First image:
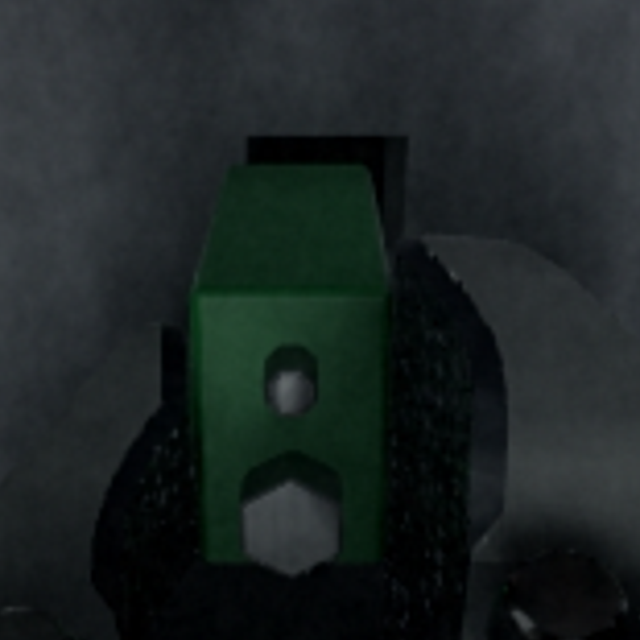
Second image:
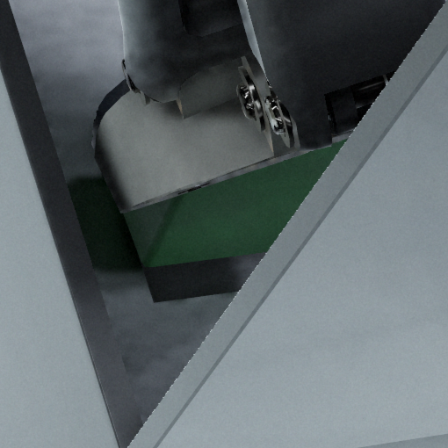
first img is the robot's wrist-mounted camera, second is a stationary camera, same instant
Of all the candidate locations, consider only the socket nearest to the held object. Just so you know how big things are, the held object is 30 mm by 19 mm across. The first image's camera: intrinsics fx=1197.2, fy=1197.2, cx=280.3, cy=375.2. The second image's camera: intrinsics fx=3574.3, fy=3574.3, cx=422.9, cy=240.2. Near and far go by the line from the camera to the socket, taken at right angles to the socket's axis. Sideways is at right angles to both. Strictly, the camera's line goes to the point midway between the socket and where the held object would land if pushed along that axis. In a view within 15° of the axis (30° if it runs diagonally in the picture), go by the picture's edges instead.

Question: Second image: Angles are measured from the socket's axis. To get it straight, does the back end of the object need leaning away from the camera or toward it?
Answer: Toward the camera
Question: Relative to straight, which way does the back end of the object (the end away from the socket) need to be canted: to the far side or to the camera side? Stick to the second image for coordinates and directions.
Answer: Camera side
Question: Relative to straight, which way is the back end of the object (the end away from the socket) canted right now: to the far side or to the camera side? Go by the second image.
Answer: Far side
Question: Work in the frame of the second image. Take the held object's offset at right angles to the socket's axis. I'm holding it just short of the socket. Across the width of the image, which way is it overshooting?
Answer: To the left.
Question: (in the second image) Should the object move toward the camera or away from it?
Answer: toward
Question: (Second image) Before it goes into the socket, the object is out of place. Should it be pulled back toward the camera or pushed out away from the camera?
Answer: Pulled back
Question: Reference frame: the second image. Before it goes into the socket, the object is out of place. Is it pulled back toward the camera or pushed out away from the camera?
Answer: Pushed out
